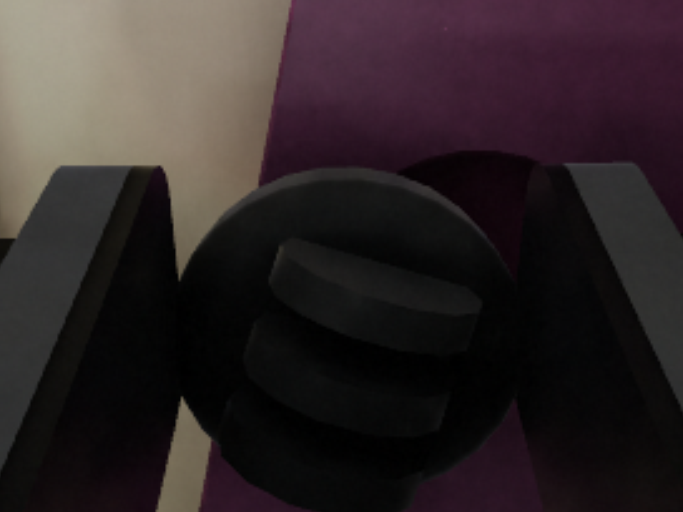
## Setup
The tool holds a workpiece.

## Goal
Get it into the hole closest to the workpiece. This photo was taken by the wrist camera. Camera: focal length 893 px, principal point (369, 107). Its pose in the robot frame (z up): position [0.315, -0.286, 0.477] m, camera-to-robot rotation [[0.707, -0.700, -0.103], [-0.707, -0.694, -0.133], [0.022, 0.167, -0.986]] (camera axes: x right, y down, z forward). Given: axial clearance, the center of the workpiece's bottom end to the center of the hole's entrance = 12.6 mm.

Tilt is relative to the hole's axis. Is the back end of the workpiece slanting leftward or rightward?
It slants rightward.
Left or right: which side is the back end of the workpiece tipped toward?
Right
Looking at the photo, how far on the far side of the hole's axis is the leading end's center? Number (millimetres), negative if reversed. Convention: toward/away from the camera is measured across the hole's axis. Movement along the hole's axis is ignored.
-4.8
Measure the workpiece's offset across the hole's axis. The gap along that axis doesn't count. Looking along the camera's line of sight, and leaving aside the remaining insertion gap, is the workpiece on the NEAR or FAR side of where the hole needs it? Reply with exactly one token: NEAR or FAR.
NEAR
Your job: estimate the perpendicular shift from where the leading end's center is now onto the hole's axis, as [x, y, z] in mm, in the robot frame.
[8.1, -11.1, 0.0]
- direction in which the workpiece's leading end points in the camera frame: [-0.03, -0.08, 1.00]
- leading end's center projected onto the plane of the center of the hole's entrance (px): (348, 261)
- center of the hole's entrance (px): (480, 280)
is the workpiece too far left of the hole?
yes
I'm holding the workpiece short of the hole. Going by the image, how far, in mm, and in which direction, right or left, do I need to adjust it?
12.8 mm, right
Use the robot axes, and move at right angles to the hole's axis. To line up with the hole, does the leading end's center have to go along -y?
yes
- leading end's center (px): (348, 309)
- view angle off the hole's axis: 22.1°
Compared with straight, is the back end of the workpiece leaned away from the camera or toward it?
Toward the camera
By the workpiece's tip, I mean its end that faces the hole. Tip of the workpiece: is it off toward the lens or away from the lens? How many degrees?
Away from the lens, 4.7°
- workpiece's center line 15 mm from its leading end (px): (350, 374)
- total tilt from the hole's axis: 5.0°
